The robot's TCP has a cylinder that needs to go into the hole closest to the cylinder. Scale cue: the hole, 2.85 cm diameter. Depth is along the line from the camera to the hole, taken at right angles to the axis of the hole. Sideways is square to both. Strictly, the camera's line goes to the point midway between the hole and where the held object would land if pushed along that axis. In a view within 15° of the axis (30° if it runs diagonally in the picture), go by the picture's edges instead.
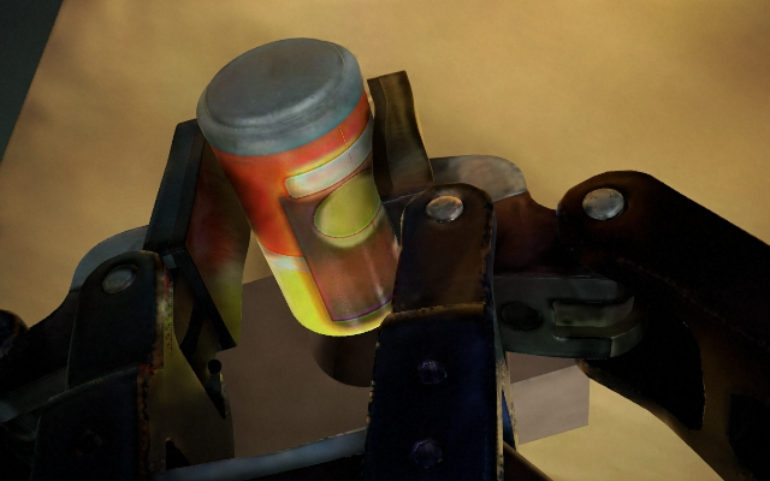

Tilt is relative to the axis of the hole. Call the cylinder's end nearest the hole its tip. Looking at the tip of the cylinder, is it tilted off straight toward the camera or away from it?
Toward
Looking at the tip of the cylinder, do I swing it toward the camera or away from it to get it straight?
Away
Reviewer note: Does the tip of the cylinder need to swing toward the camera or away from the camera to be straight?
The tip needs to swing 11° away from the camera.
